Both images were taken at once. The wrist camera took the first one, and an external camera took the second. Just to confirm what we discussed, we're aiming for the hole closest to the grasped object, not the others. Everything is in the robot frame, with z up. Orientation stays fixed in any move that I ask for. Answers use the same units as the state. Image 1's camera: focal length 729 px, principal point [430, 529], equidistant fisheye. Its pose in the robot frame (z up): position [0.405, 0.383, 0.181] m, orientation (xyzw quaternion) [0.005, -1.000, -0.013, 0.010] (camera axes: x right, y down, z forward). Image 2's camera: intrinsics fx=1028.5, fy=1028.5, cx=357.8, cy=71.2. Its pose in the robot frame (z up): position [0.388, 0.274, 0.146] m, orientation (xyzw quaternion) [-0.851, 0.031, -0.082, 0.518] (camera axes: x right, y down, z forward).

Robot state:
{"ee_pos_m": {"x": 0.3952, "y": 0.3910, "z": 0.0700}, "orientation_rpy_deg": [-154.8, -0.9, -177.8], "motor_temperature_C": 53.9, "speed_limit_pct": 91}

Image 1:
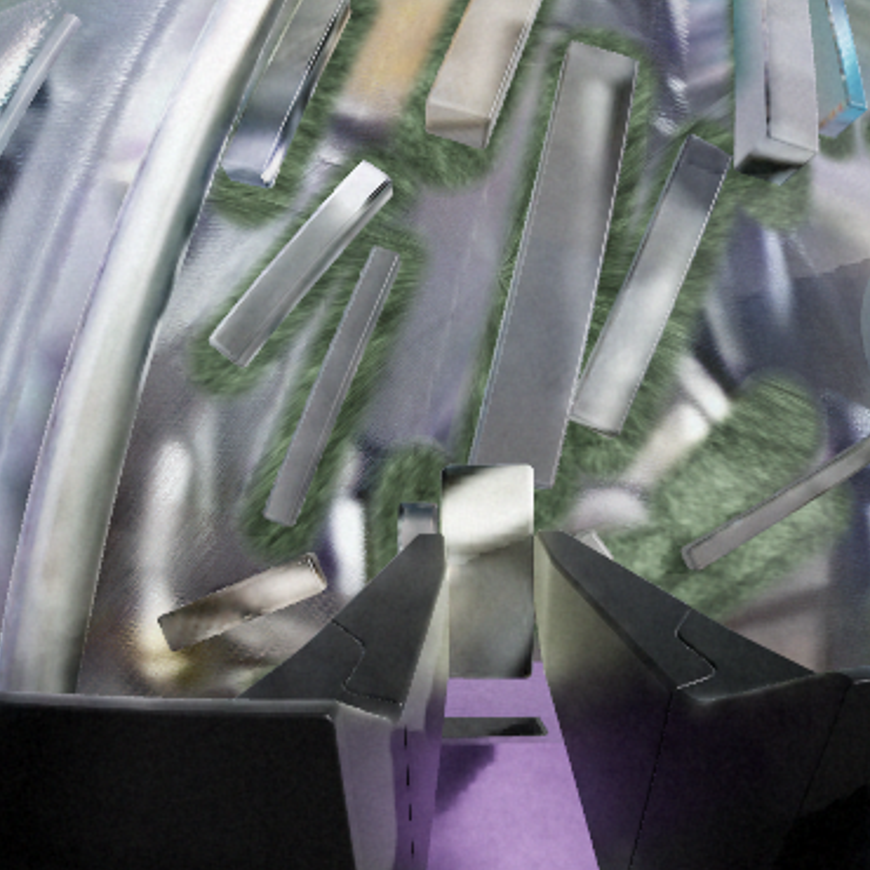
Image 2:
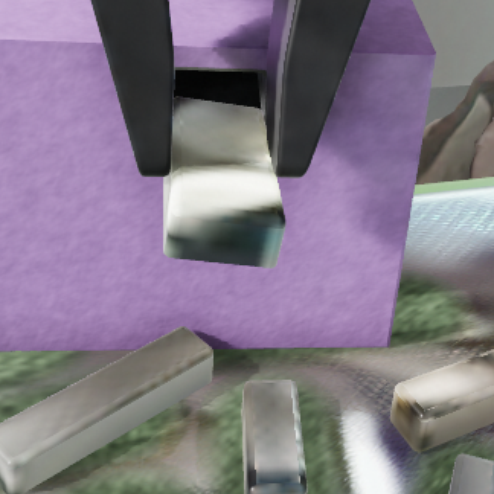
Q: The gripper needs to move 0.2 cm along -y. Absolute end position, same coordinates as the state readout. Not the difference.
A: {"x": 0.3952, "y": 0.3890, "z": 0.0700}
